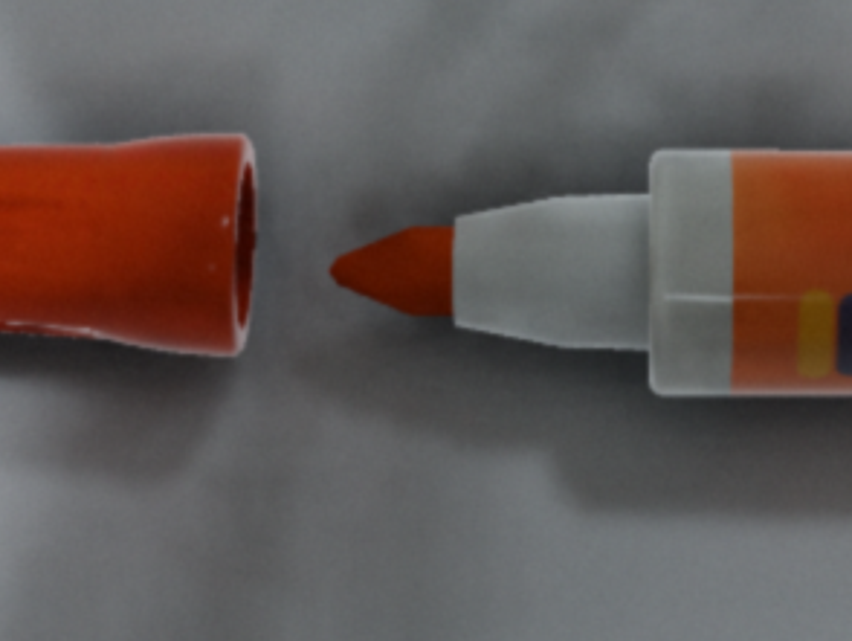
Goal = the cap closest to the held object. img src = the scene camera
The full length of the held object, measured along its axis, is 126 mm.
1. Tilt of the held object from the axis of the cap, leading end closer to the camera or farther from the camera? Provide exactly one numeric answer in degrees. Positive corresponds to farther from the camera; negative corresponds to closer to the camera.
1

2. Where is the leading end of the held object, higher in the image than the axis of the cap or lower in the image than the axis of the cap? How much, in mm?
1.5 mm lower

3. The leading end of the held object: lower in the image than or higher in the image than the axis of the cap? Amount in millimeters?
1.5 mm lower

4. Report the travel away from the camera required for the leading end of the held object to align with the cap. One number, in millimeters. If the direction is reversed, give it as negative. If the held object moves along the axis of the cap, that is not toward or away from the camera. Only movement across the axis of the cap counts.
-1.1

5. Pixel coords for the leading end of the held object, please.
(327, 270)

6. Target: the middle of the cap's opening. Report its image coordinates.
(244, 245)

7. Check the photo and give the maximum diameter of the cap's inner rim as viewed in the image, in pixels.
167

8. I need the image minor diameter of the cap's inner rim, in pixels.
17

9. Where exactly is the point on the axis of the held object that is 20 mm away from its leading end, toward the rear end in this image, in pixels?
(625, 271)

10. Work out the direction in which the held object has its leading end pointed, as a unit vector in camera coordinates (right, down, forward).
[-1.00, 0.00, 0.00]

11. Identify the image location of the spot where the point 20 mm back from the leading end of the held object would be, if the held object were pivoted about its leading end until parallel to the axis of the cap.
(625, 279)

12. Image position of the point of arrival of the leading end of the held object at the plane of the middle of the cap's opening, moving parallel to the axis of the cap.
(245, 268)
